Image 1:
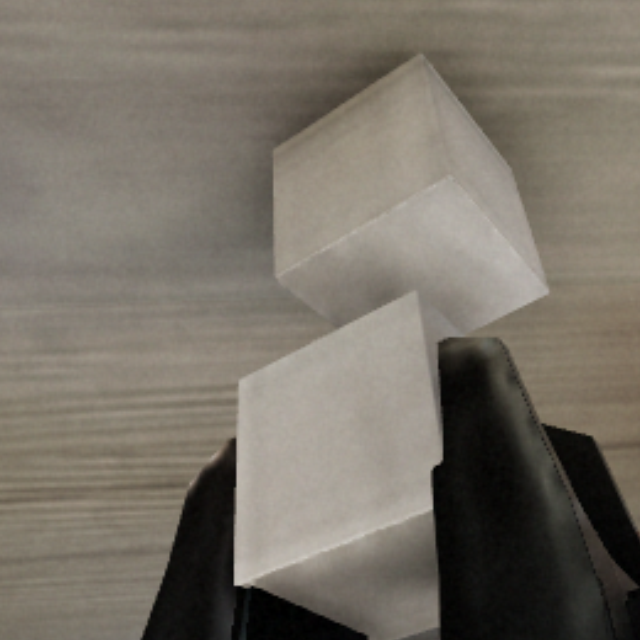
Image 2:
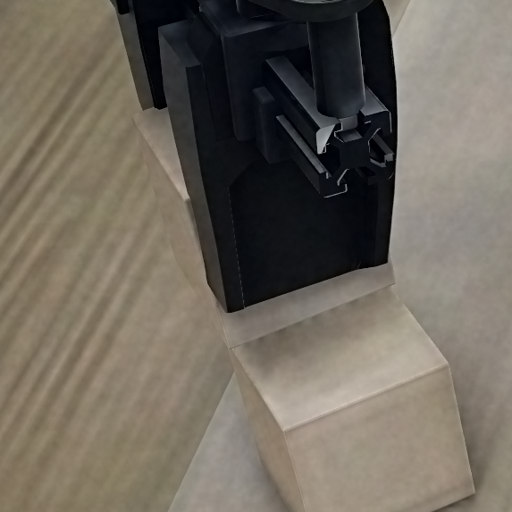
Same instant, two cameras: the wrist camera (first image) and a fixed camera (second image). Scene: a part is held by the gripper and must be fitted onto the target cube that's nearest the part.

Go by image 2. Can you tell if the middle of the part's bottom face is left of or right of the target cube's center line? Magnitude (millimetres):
4.7 mm left

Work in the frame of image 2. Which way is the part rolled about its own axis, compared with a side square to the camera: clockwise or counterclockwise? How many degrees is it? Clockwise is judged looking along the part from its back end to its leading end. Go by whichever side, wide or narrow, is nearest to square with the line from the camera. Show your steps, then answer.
Across its leading end, its midline runs from (201, 304) to (365, 240)
Square to the camera, that would run from (197, 295) to (369, 249)
So it's rolled about 11° counterclockwise
Answer: 11 deg counterclockwise

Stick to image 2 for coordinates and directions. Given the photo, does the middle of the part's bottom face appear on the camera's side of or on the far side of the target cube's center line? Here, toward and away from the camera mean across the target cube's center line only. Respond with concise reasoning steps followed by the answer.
Image 2: leading end at (283, 272), target cube at (333, 348)
Image 1: leading end at (384, 384), target cube at (416, 286)
Let g be the gap along the axis, d the offset away from image 2's camera, and s the offset to the right in image 2
s ≈ -4.7 mm
In image 2 it looks 13.7 mm out along the axis: 0.79 g + 0.61 d + 0.01 s = 13.7
In image 1 it looks -6.7 mm across the axis (right is positive): -0.97 d - 0.24 s = -6.7
Solving: g = 11.2 mm, d = 8.1 mm
Answer: Far side

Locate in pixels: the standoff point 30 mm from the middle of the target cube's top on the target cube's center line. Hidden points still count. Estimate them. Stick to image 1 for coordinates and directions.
(449, 474)

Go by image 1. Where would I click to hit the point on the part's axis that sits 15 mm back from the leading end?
(395, 481)

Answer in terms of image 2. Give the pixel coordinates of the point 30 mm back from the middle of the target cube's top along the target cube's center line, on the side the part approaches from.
(295, 195)

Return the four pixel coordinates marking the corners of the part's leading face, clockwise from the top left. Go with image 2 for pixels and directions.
(175, 260), (334, 199), (398, 284), (229, 351)

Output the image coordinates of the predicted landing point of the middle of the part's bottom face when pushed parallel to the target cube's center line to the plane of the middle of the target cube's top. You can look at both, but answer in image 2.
(297, 326)

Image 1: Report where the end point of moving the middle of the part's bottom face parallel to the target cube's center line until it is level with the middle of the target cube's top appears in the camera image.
(376, 323)

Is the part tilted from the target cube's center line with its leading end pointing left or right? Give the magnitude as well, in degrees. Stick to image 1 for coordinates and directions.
0 deg
